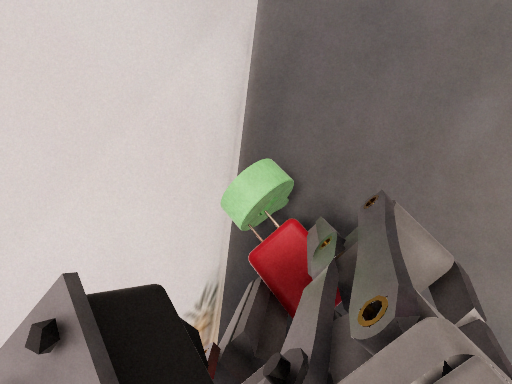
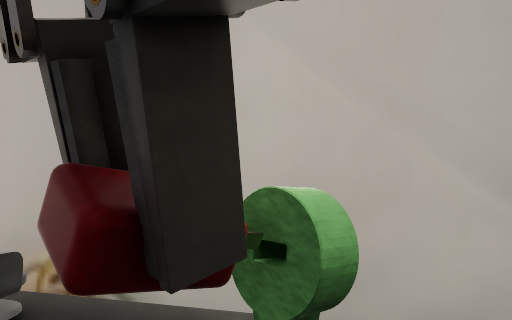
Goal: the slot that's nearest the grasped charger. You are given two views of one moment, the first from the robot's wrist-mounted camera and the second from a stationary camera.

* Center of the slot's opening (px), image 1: (268, 206)
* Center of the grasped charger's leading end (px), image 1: (257, 218)
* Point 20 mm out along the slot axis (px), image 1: (290, 230)
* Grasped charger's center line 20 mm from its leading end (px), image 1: (278, 243)
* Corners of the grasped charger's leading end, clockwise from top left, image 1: (247, 225), (265, 209), (267, 212), (249, 227)
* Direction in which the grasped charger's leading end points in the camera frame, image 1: [-0.62, -0.69, 0.38]
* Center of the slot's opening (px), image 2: (269, 252)
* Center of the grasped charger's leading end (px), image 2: (249, 231)
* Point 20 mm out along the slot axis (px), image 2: (222, 258)
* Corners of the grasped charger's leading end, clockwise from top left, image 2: (241, 213), (265, 233), (258, 249), (235, 229)
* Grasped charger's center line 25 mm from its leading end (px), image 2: (189, 229)
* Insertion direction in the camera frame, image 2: [0.73, 0.07, 0.68]
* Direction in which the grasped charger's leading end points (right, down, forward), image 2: [0.73, 0.14, 0.67]
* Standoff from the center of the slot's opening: 1.8 mm
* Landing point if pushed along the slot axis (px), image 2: (253, 230)
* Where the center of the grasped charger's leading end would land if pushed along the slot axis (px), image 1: (255, 216)

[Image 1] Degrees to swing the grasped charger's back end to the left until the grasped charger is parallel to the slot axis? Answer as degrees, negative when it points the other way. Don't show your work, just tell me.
-2

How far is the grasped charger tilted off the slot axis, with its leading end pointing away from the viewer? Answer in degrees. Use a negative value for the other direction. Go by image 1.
4

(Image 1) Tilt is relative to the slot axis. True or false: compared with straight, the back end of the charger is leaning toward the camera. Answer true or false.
true

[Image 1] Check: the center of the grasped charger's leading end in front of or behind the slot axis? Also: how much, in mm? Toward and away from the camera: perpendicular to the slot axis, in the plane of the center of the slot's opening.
3.2 mm in front

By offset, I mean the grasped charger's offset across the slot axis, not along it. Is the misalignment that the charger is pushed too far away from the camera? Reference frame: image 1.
No

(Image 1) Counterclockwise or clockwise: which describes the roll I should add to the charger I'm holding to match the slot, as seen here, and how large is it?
Counterclockwise, 23°.

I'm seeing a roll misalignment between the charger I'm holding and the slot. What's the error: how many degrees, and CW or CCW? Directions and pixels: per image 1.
23° CW

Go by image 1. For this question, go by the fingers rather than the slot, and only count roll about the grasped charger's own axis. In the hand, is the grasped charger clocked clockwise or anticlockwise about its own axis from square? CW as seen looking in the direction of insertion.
Clockwise

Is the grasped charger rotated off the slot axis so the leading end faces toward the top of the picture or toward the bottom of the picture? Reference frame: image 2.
Down

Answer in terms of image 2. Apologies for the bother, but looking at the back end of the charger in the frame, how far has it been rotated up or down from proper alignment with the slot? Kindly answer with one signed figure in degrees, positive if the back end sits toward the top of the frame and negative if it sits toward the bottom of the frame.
+4°

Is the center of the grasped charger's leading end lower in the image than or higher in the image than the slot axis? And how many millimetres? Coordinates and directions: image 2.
7.8 mm higher

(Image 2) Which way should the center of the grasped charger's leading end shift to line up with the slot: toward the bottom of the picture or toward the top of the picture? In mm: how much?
7.8 mm down
